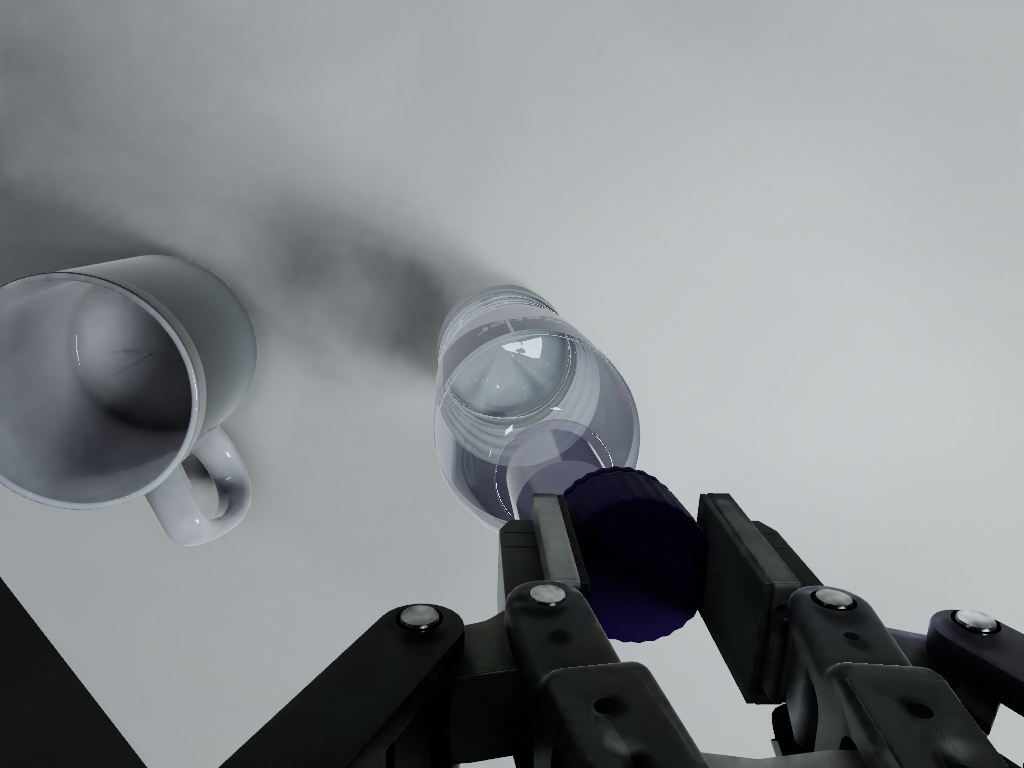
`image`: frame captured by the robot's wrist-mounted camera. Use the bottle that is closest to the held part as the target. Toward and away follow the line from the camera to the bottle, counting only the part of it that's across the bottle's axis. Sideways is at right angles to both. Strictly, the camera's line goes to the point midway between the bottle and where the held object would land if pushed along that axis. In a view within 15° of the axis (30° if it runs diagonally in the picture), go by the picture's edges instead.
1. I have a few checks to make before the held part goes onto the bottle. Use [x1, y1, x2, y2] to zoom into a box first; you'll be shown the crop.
[460, 370, 760, 670]
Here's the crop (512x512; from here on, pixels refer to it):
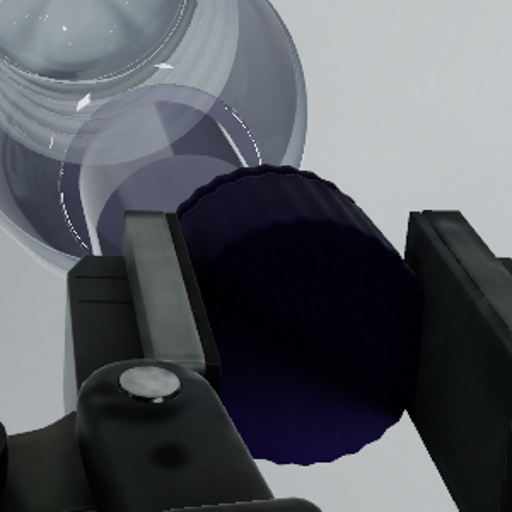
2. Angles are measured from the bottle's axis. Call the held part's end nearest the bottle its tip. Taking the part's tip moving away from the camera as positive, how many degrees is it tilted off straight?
4°
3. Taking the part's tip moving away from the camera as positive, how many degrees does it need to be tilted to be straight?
-4°
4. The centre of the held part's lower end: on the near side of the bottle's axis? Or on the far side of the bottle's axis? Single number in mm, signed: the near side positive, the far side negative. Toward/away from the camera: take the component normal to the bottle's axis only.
-5.4
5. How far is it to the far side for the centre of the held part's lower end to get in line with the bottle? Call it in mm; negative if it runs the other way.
-5.4
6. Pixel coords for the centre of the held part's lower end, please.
x=264, y=274
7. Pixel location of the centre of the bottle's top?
x=162, y=185
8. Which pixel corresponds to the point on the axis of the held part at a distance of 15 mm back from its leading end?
x=287, y=314
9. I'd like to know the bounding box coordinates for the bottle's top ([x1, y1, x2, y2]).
[59, 84, 264, 282]
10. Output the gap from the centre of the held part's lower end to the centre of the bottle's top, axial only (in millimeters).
30.5
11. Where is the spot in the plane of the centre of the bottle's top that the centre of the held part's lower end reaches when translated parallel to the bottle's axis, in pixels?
x=223, y=194
